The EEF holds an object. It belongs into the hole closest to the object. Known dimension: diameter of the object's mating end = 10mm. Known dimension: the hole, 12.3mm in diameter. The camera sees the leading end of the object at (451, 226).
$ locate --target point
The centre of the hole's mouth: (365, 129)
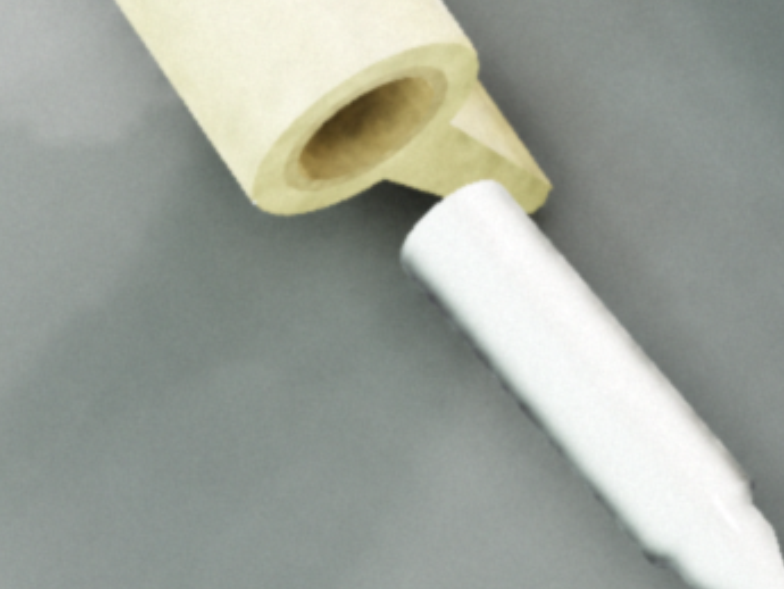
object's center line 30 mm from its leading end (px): (684, 502)
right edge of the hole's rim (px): (432, 83)
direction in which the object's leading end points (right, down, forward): [-0.57, -0.68, 0.46]
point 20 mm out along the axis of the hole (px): (502, 327)
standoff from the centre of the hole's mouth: 9.8 mm
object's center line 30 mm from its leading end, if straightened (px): (660, 528)
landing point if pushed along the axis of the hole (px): (385, 130)

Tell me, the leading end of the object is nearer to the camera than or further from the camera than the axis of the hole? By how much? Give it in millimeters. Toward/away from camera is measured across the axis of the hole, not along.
further, 2.4 mm

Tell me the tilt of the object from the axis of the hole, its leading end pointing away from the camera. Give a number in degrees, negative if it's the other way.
2

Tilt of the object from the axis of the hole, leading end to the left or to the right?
left

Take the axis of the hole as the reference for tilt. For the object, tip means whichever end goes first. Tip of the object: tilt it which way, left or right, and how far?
5° to the right
